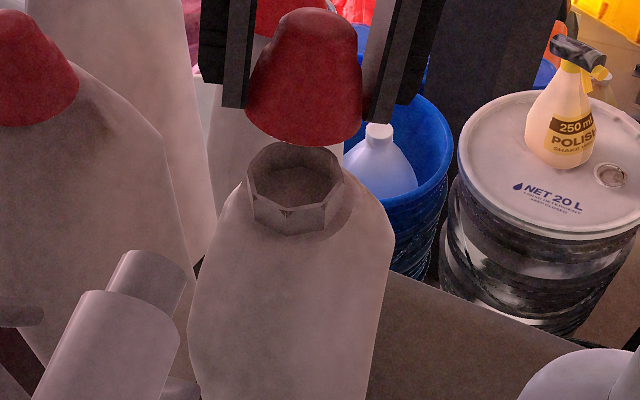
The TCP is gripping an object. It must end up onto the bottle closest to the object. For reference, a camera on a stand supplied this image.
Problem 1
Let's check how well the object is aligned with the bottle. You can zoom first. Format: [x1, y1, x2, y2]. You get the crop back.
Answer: [160, 0, 480, 320]
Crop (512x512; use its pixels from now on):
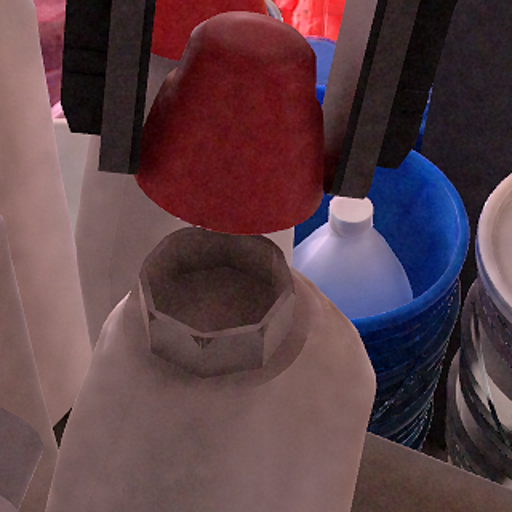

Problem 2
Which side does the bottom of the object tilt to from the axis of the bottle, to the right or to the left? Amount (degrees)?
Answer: left, 10°

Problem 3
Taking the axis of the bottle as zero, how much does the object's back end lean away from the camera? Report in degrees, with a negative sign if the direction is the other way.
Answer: 8

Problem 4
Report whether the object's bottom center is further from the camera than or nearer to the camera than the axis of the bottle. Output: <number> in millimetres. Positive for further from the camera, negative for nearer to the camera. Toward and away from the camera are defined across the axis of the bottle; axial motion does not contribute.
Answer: 15

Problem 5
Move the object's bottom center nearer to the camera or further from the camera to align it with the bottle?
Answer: nearer
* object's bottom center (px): (227, 177)
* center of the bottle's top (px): (216, 277)
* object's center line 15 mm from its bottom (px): (242, 106)
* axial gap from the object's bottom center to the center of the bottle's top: 10 mm
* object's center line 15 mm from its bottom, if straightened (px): (227, 112)
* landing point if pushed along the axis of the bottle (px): (227, 218)
